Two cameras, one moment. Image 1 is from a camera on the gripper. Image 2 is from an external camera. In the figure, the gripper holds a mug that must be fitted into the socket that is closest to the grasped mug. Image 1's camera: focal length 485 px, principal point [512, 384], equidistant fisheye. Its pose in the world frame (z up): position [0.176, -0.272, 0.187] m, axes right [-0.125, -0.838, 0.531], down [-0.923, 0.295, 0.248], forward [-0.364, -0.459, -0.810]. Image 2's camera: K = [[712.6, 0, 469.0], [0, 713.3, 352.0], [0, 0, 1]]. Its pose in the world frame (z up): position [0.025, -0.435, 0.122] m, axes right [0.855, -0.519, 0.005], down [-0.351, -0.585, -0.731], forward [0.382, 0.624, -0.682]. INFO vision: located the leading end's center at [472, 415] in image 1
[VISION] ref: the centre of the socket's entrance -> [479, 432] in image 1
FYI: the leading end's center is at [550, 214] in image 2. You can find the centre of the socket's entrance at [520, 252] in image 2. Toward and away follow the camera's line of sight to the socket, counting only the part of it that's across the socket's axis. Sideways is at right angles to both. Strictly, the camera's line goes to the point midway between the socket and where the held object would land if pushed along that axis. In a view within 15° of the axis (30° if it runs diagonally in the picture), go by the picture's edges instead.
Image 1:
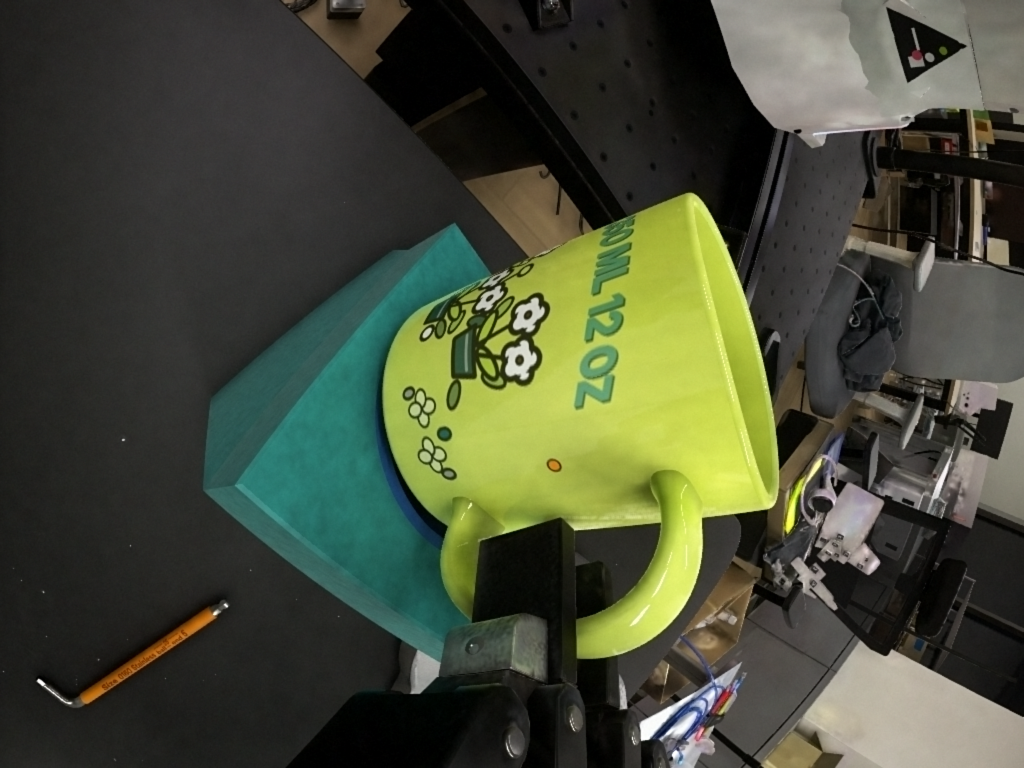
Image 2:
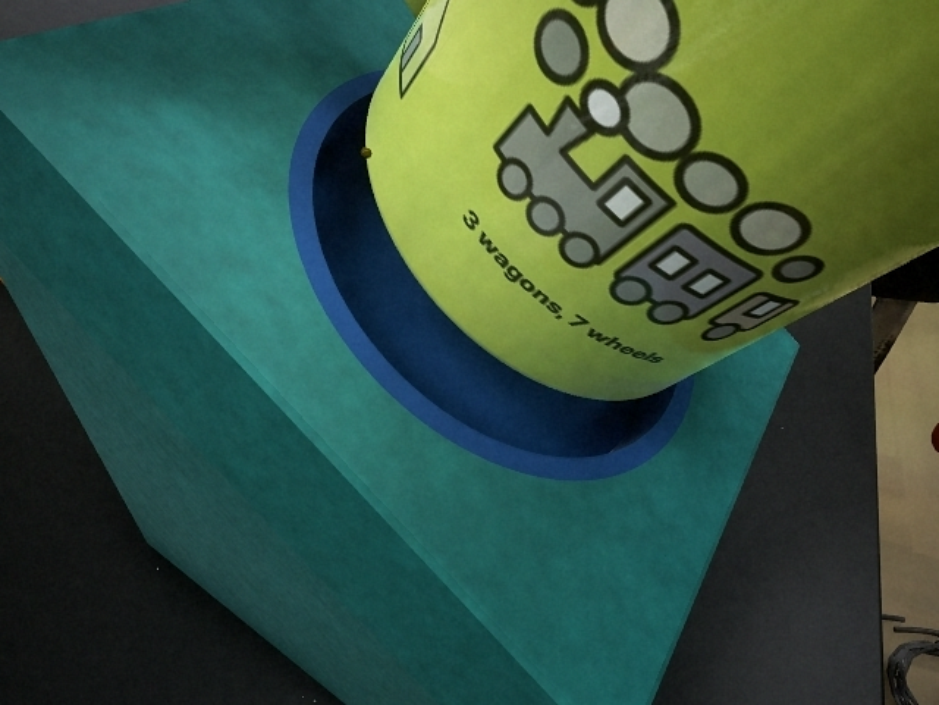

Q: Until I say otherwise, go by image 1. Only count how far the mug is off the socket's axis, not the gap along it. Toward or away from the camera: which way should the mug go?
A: Away from the camera
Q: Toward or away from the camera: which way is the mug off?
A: Toward the camera
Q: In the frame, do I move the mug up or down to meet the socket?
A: down
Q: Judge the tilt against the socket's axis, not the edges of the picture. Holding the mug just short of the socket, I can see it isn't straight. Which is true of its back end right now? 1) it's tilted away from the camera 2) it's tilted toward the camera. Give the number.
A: 1
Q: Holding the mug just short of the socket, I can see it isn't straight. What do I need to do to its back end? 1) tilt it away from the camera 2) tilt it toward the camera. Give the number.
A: 2
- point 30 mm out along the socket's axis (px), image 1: [545, 418]
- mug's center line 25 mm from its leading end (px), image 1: [530, 401]
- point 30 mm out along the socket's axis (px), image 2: [619, 154]
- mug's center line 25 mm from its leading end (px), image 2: [634, 134]
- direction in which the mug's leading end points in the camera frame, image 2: [-0.52, 0.42, 0.74]
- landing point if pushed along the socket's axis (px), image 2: [536, 227]
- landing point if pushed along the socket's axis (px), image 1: [462, 418]
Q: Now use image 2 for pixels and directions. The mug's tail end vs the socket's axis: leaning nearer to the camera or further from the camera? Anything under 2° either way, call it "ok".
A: ok
